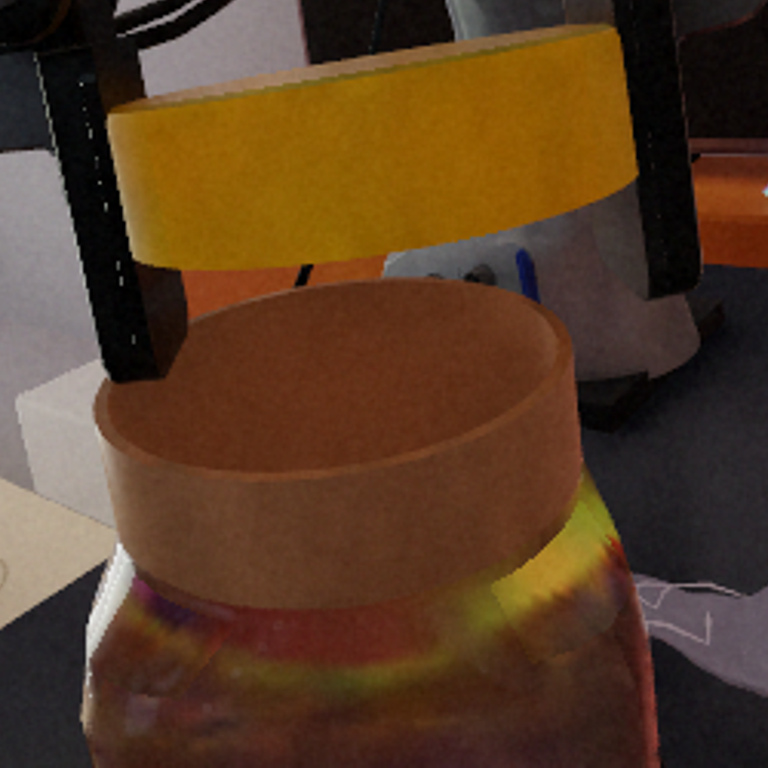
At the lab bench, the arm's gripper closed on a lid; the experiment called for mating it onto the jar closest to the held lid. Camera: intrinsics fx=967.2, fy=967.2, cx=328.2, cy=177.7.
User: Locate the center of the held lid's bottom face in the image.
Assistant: (378, 198)
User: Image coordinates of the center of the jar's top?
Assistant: (330, 354)
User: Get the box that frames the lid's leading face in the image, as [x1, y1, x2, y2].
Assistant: [127, 148, 640, 269]
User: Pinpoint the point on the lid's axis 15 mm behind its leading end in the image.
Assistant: (357, 71)
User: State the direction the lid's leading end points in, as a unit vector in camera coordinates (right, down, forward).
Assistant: [0.17, 0.98, 0.14]
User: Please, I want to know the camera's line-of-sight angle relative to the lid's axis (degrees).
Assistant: 80°
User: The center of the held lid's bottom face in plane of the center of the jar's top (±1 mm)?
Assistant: No
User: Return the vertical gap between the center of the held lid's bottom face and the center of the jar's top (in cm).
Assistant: 1.60 cm
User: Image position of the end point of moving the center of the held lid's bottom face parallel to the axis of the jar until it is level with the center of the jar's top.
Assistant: (395, 326)
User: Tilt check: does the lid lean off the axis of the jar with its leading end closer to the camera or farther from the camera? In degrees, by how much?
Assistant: Closer, 4°
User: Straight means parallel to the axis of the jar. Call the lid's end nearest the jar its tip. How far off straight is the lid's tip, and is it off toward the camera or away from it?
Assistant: 4°, toward the camera
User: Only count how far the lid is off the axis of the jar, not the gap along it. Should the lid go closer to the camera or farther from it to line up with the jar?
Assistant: Closer
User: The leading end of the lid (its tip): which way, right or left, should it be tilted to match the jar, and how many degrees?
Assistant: Left, 2°
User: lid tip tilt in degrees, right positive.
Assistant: 2
